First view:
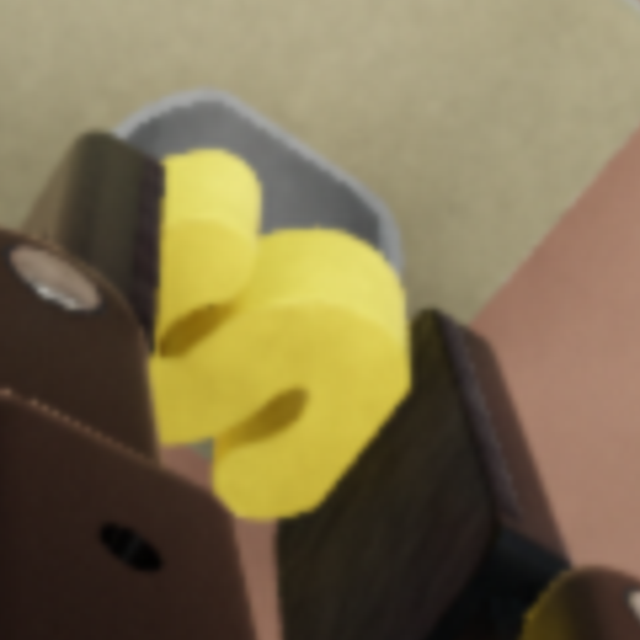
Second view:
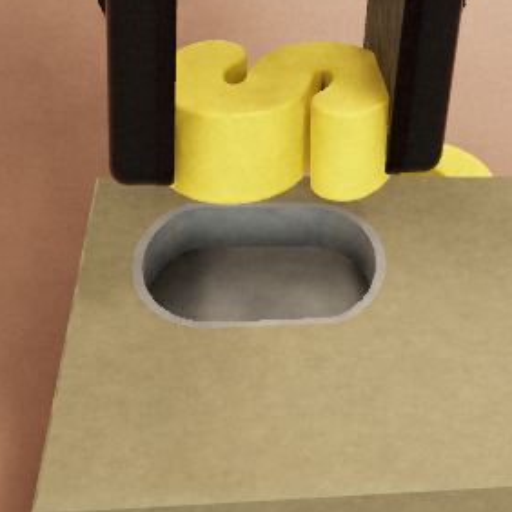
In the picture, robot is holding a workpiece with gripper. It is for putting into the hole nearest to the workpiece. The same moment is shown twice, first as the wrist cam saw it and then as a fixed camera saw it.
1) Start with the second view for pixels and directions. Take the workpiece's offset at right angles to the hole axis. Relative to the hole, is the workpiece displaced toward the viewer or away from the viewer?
Toward the viewer
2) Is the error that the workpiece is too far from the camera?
No
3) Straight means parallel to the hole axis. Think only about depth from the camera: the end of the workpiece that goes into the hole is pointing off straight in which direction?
Toward the camera
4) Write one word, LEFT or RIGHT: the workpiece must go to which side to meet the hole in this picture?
LEFT
